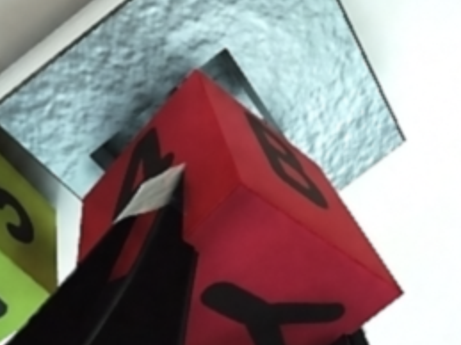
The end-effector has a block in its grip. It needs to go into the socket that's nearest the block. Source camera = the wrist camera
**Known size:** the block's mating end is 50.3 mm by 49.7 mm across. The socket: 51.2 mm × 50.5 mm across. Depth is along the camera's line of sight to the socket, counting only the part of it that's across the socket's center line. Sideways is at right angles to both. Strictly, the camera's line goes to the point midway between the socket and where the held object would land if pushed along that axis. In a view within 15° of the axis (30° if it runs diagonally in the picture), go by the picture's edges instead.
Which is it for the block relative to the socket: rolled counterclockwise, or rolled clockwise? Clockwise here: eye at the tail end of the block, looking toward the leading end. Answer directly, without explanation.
Counterclockwise
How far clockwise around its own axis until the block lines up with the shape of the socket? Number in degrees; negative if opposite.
14.7
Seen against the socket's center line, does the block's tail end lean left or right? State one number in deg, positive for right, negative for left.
-8.5
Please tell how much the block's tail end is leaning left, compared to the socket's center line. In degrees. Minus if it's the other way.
8.5
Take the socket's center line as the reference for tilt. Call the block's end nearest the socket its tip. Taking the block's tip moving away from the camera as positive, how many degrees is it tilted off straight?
-1.7°
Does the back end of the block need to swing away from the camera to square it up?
No
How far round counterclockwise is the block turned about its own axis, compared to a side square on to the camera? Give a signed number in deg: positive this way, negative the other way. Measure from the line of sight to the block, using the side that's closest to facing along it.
35.0
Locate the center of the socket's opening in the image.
(204, 160)
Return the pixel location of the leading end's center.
(203, 180)
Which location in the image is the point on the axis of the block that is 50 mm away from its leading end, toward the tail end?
(243, 318)
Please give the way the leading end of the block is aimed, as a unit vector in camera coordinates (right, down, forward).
[-0.18, -0.53, 0.83]
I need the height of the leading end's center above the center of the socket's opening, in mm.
11.9 mm
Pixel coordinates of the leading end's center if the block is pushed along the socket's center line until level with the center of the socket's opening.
(193, 162)
